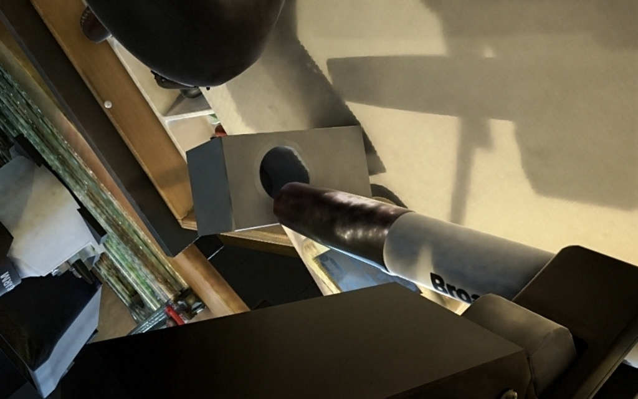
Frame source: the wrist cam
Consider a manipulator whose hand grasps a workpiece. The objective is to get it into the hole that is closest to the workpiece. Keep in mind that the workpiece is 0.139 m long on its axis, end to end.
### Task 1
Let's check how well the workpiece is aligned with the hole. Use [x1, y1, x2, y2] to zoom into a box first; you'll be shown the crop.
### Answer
[160, 40, 450, 330]
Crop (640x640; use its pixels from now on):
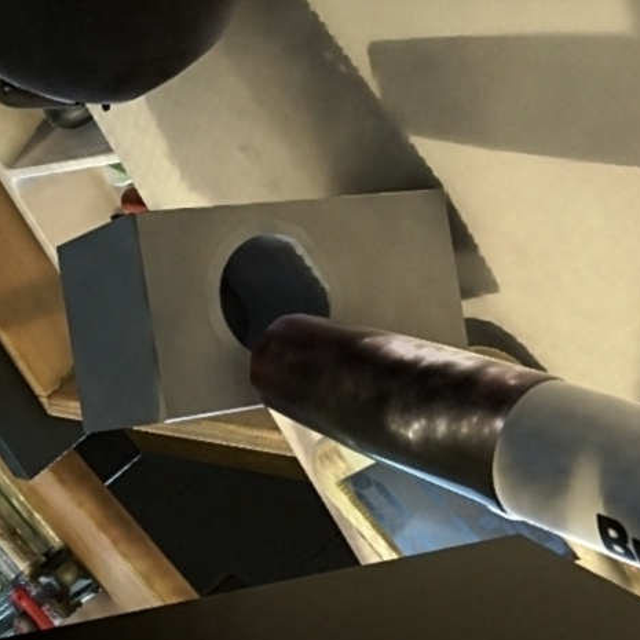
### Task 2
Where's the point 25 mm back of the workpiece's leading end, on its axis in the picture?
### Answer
[397, 400]
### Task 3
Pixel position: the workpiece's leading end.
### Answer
[286, 362]
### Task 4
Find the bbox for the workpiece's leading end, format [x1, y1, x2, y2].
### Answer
[246, 312, 325, 411]
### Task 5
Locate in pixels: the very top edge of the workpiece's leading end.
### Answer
[285, 313]
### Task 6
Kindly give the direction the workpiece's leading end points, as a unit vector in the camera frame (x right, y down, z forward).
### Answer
[-0.66, -0.21, 0.73]
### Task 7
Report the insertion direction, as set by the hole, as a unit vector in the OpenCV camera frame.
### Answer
[-0.52, 0.10, 0.85]
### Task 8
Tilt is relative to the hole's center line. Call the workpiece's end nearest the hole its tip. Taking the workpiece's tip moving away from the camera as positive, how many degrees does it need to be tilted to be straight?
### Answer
7°
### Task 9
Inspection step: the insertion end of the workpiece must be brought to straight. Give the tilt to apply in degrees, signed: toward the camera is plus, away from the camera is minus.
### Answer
-7°
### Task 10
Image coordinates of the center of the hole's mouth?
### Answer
[276, 296]
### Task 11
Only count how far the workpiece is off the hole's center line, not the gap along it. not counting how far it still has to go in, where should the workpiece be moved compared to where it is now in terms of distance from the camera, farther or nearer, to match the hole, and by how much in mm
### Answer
farther, 4.8 mm
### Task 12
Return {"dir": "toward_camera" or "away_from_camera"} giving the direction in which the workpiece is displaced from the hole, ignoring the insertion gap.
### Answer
{"dir": "toward_camera"}
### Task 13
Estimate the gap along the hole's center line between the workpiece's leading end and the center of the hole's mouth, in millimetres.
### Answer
6.8
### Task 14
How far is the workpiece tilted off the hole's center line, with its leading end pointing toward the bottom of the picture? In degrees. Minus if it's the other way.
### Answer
-19
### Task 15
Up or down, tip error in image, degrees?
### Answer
Up 19°
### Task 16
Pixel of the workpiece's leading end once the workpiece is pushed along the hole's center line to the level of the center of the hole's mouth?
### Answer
[265, 366]
